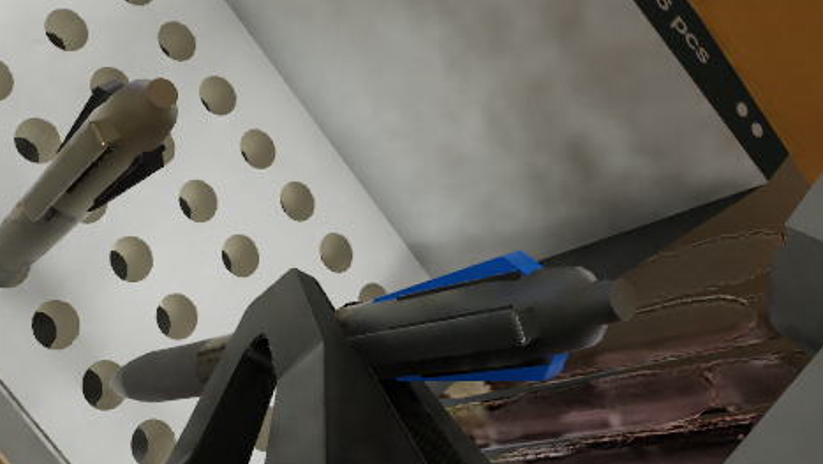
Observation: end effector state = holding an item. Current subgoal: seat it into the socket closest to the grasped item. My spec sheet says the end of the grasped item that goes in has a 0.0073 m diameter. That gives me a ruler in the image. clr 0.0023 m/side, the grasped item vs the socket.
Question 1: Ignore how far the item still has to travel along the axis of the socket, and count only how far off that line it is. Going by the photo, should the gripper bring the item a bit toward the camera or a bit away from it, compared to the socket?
A bit away from the camera, 2 mm.
